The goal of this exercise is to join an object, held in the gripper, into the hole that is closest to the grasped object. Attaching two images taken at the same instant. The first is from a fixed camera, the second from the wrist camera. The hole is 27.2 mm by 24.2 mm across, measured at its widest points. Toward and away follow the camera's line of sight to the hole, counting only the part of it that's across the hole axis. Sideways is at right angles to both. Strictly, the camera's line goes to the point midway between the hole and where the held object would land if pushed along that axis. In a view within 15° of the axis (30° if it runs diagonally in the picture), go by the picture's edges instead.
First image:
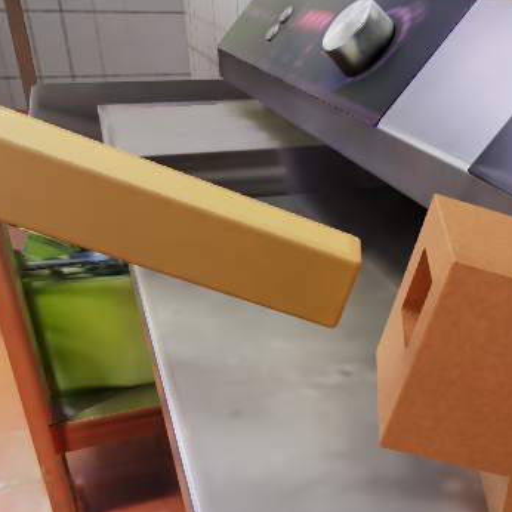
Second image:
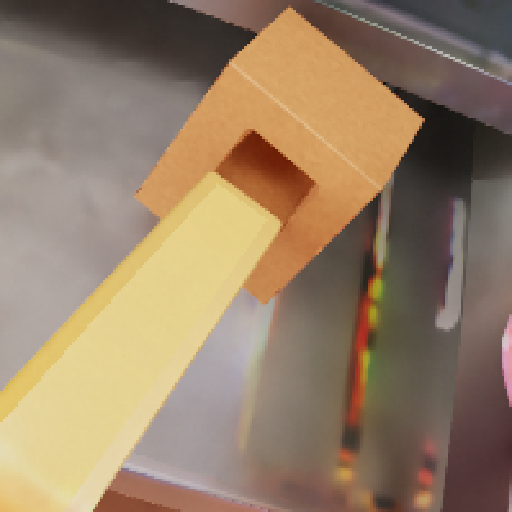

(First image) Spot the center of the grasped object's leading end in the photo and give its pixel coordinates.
(350, 283)
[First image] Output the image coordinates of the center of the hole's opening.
(415, 297)
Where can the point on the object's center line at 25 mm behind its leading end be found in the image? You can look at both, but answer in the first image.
(272, 256)
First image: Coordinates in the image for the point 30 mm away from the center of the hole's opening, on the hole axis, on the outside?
(322, 271)
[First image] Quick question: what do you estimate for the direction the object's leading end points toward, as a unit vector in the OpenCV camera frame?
[0.93, 0.31, 0.19]
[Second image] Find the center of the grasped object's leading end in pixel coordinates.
(229, 220)
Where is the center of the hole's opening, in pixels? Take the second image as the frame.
(264, 181)
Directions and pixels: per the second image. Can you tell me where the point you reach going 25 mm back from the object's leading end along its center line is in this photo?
(192, 268)
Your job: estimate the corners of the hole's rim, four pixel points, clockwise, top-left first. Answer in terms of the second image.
(249, 125), (322, 187), (278, 234), (209, 176)
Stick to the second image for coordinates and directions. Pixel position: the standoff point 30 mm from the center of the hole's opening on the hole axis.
(219, 237)
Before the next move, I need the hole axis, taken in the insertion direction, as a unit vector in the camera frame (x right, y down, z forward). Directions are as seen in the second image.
[0.45, -0.56, 0.70]
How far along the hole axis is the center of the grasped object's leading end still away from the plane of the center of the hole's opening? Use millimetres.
20.8 mm
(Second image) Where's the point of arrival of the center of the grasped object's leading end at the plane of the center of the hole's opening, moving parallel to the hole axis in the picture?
(260, 183)
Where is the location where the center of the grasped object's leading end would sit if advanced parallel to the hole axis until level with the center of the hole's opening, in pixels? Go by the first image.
(413, 300)
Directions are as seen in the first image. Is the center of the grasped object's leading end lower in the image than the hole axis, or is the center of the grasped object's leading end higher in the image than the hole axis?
lower
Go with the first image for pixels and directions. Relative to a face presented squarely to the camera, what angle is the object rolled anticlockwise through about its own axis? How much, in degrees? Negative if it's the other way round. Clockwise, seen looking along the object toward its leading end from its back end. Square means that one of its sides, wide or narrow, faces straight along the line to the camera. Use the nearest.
-20
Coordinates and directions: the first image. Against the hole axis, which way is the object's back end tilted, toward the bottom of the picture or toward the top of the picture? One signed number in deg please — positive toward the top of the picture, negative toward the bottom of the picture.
4
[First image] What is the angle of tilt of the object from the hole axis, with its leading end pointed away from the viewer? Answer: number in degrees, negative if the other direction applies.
2
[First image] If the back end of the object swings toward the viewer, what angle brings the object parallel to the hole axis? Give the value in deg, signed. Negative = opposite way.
-2
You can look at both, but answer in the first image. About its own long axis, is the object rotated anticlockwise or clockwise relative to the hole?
anticlockwise
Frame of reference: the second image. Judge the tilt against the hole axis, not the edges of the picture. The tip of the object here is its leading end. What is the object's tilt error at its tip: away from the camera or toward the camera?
The tip is off by 4° away from the camera.
